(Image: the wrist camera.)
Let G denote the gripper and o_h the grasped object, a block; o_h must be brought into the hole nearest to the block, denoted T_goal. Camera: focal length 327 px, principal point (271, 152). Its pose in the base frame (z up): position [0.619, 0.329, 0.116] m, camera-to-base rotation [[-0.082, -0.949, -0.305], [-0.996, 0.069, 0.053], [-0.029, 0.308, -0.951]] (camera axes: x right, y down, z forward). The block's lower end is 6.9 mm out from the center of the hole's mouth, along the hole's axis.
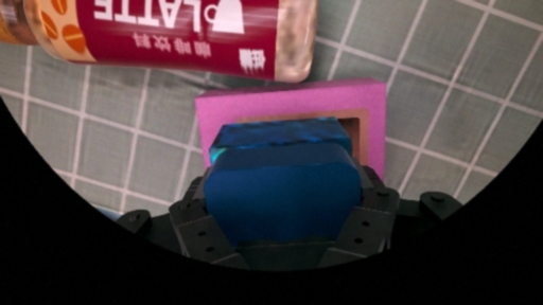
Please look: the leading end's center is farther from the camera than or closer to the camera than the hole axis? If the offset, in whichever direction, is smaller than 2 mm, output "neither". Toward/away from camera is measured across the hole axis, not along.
Closer

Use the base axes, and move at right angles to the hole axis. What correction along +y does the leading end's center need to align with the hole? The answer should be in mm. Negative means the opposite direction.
-13.1

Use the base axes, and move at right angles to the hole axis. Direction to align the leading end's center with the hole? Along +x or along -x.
-x

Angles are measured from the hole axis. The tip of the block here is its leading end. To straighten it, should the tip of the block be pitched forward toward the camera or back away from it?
The tip should be pitched back away from the camera.

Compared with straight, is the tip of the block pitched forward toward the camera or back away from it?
The tip is pitched forward toward the camera.

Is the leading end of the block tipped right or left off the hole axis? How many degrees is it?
1° left

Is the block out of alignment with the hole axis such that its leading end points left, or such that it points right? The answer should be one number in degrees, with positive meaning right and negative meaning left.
-1

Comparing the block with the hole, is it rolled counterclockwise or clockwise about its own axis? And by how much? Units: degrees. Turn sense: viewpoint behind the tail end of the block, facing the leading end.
0°

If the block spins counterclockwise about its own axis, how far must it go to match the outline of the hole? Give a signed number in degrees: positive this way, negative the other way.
0

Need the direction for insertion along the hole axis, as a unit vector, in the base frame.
[0.00, 0.00, -1.00]

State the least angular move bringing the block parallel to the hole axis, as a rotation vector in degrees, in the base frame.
[-1, 3, 0]

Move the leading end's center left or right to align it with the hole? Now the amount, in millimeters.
13.0 mm right

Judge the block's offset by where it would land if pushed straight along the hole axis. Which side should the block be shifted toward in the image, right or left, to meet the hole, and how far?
Right, 13.0 mm

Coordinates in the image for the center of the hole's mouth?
(304, 174)

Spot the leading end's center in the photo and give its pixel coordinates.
(282, 172)

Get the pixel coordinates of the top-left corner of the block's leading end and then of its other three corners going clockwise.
(221, 124), (336, 116), (336, 216), (234, 222)

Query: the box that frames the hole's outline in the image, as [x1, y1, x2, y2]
[244, 117, 359, 226]

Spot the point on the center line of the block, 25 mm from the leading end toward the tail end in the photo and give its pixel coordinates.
(283, 192)

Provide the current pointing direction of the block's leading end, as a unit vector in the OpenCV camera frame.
[0.01, -0.35, 0.94]

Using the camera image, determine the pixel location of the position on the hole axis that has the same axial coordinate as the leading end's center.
(305, 179)

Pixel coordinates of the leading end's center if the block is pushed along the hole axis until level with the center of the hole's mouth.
(282, 168)

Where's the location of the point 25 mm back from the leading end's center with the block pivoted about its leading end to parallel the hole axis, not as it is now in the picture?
(282, 190)

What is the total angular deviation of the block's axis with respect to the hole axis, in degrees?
3
